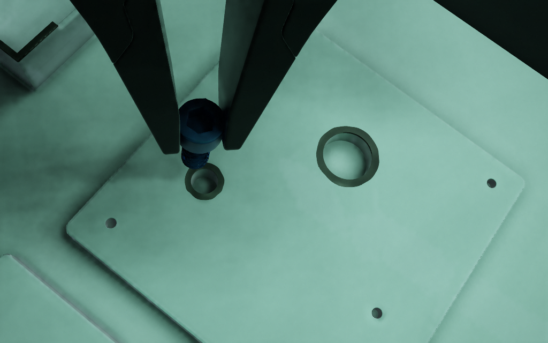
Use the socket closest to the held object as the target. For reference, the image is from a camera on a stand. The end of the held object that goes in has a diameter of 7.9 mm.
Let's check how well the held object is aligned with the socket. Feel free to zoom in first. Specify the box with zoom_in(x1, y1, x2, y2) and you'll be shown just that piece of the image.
zoom_in(140, 110, 260, 230)
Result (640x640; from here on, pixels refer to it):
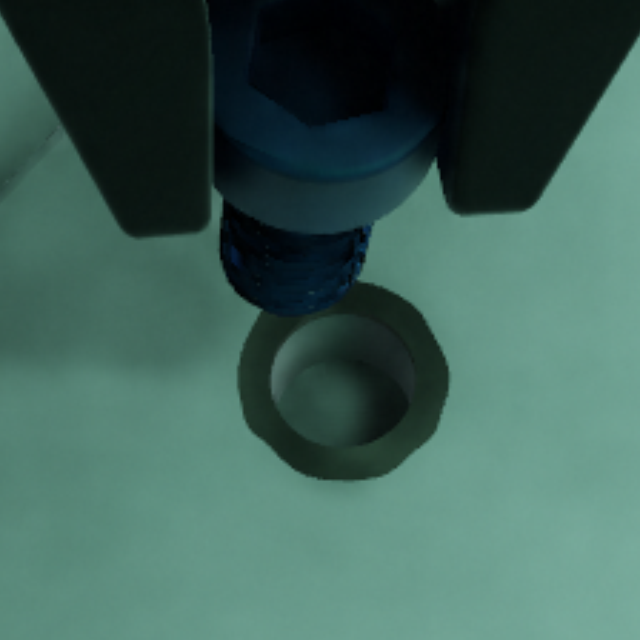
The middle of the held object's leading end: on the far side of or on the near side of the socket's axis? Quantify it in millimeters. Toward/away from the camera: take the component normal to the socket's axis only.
1.5 mm to the far side
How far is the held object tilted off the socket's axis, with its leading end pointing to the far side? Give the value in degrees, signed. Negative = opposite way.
1
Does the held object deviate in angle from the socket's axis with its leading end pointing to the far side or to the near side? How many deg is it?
1° to the far side
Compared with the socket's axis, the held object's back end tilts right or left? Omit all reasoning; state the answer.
Right
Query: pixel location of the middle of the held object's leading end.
[291, 251]
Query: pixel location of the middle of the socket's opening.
[343, 378]
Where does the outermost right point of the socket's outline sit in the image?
[416, 375]
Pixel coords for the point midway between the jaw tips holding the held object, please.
[334, 152]
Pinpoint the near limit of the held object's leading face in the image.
[293, 320]
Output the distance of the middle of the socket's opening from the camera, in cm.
18.6 cm
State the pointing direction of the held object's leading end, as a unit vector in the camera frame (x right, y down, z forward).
[-0.18, 0.30, 0.93]
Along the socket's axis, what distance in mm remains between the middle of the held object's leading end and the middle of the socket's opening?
18.7 mm
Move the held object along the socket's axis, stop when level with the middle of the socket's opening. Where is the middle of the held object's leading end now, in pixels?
[297, 356]
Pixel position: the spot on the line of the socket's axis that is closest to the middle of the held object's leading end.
[342, 275]
